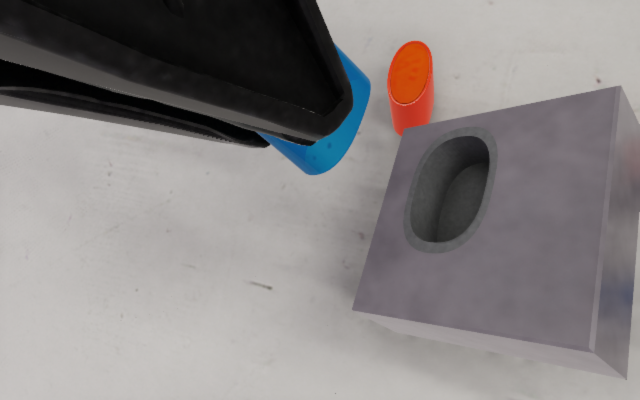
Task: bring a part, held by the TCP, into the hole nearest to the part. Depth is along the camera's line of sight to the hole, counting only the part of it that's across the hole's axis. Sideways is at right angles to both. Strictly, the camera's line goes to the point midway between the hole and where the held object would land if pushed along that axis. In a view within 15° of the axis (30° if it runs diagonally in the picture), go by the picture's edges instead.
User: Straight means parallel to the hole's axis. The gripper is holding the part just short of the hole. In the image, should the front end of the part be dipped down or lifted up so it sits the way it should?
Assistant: up

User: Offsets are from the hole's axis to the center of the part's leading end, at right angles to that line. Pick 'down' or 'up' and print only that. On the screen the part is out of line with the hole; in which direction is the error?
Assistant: down

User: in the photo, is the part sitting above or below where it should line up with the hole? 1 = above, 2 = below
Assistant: 2

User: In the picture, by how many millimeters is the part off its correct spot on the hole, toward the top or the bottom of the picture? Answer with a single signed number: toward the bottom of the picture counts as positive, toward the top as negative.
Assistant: +6.7 mm
